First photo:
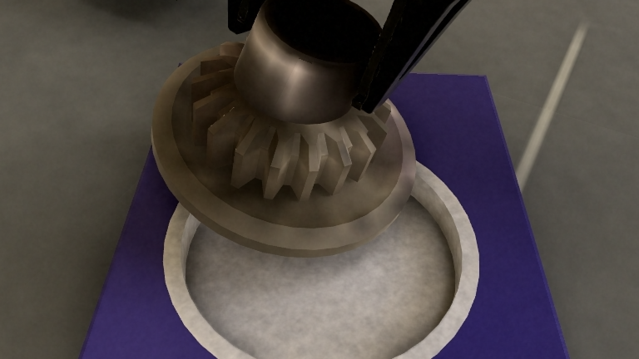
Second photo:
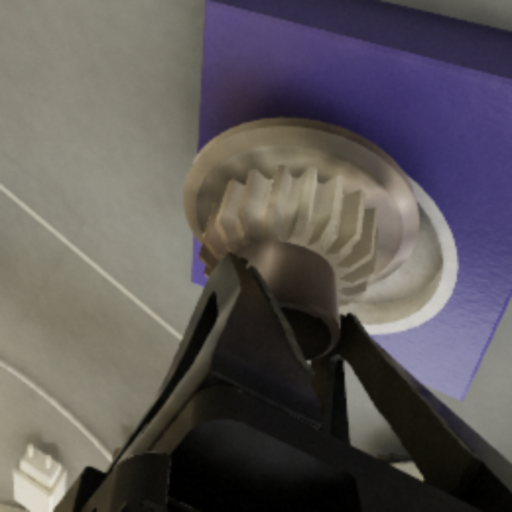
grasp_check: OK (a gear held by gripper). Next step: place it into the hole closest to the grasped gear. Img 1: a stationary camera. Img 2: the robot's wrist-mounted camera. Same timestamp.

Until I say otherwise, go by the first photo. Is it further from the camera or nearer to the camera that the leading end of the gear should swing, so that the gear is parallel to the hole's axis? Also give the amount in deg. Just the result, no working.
5 deg nearer
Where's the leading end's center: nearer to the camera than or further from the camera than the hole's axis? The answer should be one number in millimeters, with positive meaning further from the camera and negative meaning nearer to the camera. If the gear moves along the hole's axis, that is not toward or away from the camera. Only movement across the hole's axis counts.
25.2
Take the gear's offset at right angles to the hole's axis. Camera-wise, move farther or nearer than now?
Nearer
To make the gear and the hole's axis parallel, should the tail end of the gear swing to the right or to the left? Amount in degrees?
13 deg left
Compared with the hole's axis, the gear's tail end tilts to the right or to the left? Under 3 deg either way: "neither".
right
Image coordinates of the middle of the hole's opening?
(322, 237)
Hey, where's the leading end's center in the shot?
(286, 144)
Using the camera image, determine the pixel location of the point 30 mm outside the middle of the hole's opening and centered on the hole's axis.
(326, 160)
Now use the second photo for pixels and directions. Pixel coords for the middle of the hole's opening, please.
(331, 242)
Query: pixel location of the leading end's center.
(298, 205)
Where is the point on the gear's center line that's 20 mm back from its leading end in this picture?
(291, 255)
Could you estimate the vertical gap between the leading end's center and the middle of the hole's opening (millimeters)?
13.2
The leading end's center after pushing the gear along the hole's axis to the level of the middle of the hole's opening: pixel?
(309, 181)
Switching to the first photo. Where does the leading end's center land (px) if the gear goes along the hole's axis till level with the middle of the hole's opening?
(286, 175)
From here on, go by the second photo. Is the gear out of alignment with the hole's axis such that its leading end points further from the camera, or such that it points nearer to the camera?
nearer
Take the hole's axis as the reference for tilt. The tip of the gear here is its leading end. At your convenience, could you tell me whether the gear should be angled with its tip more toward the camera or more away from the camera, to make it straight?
Away
